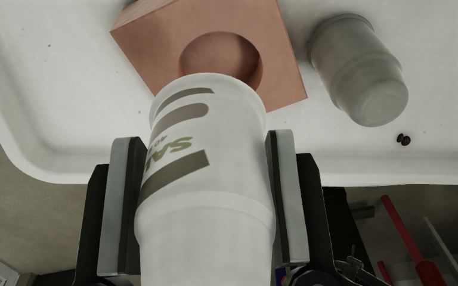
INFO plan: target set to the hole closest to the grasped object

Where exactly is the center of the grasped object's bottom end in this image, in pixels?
x=208, y=120
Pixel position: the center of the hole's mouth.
x=220, y=72
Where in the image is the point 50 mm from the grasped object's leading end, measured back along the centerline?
x=207, y=235
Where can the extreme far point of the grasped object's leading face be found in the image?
x=209, y=159
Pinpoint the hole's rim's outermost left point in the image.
x=177, y=73
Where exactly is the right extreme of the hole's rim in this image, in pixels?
x=262, y=72
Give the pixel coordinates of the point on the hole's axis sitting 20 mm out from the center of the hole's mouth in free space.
x=221, y=91
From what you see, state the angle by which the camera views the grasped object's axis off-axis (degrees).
39°
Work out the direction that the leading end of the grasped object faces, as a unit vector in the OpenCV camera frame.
[-0.04, -0.69, 0.72]
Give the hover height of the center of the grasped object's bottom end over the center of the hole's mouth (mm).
66 mm
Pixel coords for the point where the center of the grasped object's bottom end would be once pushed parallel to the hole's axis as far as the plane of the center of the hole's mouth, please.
x=209, y=45
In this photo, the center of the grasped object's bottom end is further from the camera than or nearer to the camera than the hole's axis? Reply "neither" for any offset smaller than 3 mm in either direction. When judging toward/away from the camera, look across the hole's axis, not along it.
nearer
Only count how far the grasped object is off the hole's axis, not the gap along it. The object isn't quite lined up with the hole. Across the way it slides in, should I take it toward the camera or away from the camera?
away
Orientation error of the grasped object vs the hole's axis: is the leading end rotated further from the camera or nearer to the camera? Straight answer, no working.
nearer
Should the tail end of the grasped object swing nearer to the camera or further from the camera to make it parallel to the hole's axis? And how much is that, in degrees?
nearer, 2°
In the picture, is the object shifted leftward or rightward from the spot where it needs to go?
It's shifted leftward.
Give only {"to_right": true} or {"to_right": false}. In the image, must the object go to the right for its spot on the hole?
{"to_right": true}
